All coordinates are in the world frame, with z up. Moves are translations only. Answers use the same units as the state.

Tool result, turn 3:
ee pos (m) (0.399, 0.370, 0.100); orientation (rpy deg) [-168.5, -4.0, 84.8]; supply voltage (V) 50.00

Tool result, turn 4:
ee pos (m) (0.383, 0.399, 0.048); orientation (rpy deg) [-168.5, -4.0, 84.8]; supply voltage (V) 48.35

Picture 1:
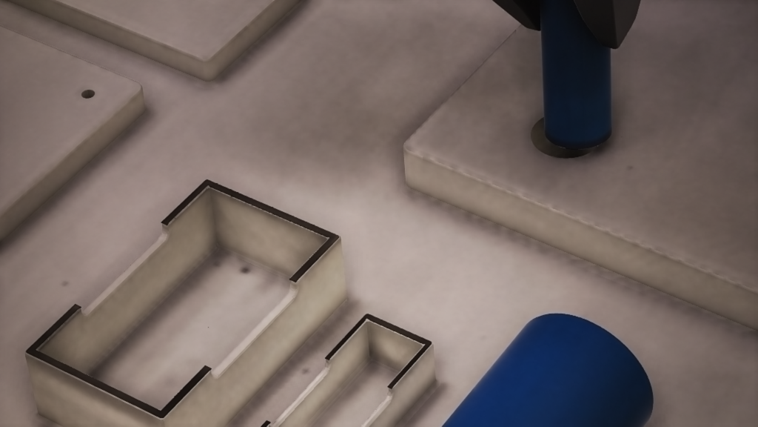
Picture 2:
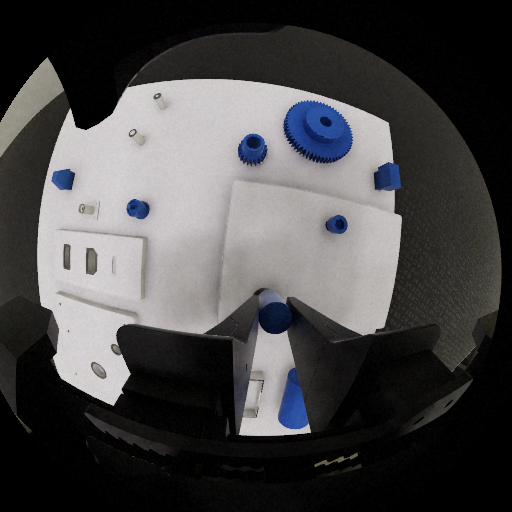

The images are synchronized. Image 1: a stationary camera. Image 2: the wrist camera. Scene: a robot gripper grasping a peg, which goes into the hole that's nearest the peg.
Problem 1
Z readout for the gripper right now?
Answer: 0.048 m
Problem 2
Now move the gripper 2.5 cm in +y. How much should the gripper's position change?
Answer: (0.000, 0.025, 0.000)
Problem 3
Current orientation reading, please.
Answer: [-168.5, -4.0, 84.8]
